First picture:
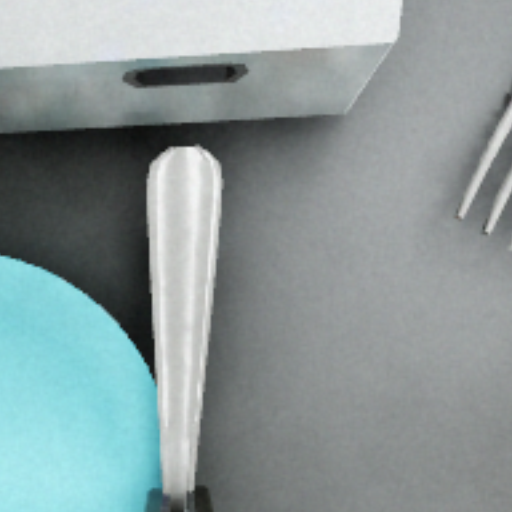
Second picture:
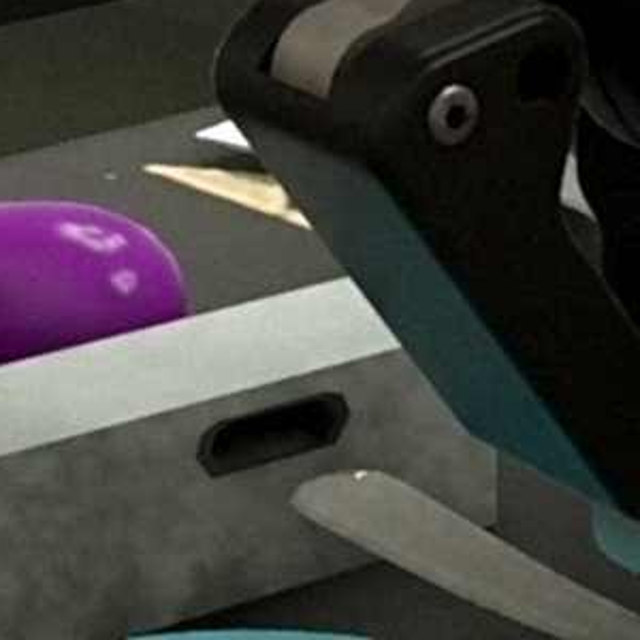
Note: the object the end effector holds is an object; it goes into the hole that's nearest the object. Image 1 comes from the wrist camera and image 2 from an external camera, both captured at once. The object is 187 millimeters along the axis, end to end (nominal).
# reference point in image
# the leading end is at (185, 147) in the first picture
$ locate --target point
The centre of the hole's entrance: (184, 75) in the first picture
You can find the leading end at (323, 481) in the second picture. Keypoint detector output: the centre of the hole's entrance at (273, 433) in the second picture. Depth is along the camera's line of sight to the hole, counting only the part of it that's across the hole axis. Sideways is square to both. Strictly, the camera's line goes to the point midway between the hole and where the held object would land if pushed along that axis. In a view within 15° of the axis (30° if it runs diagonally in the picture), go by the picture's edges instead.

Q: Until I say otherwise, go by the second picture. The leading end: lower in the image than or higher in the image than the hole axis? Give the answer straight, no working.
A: Lower
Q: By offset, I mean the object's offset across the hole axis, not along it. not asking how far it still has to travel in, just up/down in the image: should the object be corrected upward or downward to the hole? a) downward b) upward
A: b
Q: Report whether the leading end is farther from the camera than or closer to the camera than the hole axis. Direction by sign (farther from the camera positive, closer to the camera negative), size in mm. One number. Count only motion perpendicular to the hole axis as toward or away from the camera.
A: 2
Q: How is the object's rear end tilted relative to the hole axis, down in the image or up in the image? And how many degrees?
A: Down, 2°
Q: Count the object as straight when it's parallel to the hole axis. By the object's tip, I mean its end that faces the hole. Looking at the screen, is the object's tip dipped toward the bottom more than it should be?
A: No
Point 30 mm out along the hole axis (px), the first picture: (184, 249)
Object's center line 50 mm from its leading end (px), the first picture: (180, 394)
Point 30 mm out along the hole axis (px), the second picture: (415, 504)
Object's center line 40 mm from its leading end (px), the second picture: (517, 593)
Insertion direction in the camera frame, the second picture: [-0.50, -0.23, 0.83]
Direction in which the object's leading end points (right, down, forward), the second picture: [-0.48, -0.26, 0.84]
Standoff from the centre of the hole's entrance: 11 mm
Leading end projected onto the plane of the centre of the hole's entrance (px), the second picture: (275, 456)
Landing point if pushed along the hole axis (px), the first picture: (185, 83)
